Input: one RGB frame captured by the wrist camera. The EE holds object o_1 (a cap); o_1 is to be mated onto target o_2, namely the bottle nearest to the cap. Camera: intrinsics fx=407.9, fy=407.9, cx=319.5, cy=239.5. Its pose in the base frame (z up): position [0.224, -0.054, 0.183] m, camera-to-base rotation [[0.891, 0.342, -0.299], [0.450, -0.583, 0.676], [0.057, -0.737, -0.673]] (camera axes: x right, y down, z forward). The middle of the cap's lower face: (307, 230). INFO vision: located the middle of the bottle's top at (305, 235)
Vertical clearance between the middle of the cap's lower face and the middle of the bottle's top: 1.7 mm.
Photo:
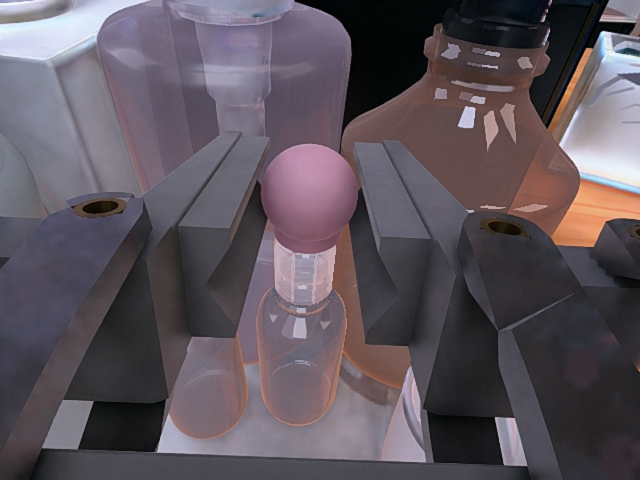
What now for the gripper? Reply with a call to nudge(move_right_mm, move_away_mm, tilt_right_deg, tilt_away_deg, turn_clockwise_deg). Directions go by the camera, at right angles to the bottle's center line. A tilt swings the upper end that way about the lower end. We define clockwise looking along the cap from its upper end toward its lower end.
nudge(-0.4, -0.1, 0, 0, 0)

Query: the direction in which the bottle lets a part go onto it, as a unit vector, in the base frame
[0.00, 0.00, -1.00]

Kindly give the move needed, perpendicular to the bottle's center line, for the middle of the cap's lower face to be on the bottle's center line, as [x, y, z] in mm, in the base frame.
[-0.3, -0.3, 0.0]
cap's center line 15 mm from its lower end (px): (309, 187)
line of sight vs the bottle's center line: 48°
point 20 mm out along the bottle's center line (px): (308, 176)
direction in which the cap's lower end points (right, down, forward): [-0.06, 0.74, 0.67]
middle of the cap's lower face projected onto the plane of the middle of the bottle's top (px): (307, 235)
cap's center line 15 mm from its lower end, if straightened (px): (309, 187)
